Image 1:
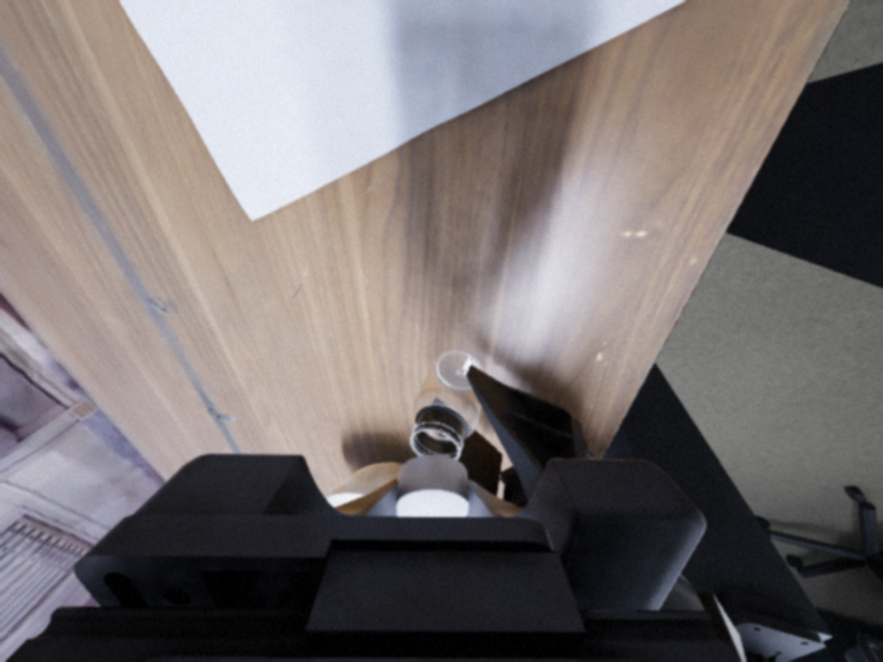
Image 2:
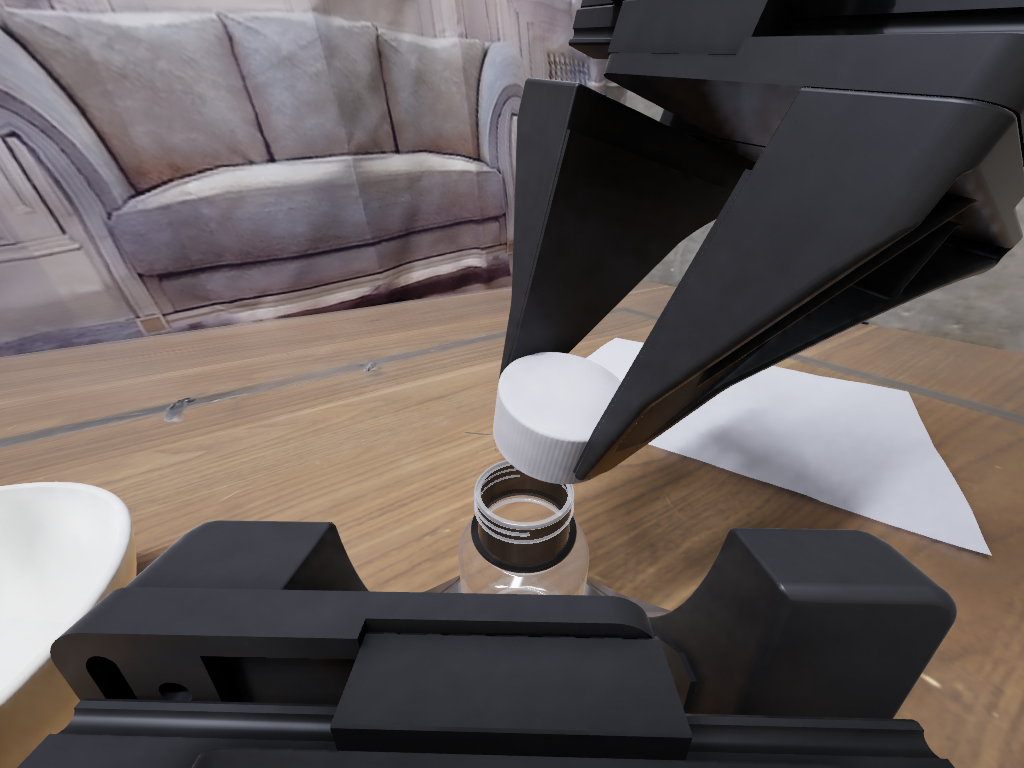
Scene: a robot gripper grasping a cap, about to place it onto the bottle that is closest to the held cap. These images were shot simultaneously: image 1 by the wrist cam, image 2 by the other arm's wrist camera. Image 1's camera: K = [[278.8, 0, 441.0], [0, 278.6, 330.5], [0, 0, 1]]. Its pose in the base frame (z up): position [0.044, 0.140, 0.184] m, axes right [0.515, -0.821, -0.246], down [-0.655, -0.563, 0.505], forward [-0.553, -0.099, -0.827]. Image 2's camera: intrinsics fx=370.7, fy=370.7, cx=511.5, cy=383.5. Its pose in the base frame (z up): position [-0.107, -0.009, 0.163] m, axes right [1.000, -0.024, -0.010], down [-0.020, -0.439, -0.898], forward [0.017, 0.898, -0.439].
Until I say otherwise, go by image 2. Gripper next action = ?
Tilt the cap's rear end 8 degrees left and 13 degrees away from the camera, pivoting on its leading end. Move the cap 8.9 mm left. Then push it straight on.
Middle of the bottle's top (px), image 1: (434, 448)
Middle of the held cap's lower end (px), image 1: (434, 474)
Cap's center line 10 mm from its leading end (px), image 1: (434, 493)
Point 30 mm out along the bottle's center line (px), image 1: (419, 496)
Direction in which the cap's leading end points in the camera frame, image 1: [-0.01, -0.54, 0.84]
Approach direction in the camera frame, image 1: [0.25, -0.50, 0.83]
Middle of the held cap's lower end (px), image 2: (553, 436)
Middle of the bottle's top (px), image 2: (524, 487)
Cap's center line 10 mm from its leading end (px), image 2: (559, 413)
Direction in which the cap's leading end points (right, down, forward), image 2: [-0.11, 0.77, 0.63]
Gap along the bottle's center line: 20.4 mm
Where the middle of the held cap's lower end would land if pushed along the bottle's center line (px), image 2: (551, 489)
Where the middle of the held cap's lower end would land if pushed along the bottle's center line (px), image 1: (443, 443)
